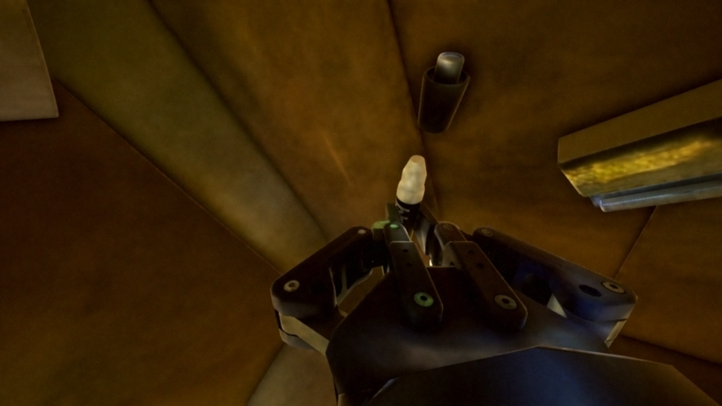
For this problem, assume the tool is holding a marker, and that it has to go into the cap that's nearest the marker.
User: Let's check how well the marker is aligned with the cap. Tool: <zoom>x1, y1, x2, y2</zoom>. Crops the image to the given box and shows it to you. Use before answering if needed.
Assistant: <zoom>340, 90, 490, 240</zoom>
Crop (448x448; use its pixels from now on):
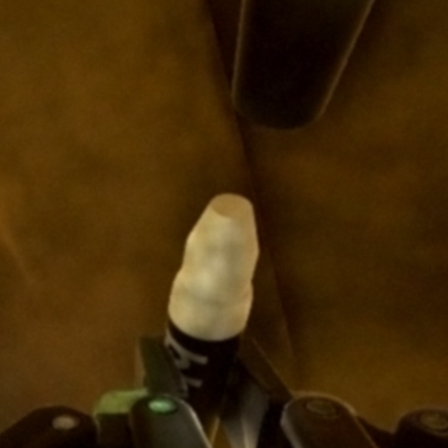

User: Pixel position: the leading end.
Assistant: [231, 206]

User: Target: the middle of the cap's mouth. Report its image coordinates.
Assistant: [277, 101]

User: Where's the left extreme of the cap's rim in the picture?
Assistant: [233, 93]

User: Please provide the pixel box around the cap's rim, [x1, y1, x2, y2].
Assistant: [233, 77, 321, 127]

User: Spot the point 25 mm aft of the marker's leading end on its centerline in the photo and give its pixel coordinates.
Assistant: [210, 300]

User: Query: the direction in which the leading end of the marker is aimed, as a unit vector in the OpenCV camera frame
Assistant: [0.01, -0.69, -0.72]

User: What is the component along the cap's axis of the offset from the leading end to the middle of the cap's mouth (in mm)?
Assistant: 21.4

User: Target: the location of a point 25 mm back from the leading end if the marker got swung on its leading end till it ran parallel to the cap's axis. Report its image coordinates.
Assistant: [210, 291]

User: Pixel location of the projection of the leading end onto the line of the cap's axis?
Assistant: [250, 199]

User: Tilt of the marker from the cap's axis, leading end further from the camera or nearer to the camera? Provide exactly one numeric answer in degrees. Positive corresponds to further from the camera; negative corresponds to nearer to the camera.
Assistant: 6

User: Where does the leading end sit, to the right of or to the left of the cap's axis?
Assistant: left

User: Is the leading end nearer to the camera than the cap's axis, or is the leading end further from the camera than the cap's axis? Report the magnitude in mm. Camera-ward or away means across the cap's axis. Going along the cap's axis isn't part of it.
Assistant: 3.1 mm nearer

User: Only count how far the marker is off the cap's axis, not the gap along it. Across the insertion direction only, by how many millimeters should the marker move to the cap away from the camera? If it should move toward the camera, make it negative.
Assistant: +3.1 mm

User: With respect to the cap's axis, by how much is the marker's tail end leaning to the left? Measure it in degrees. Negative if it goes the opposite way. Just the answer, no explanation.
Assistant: -1
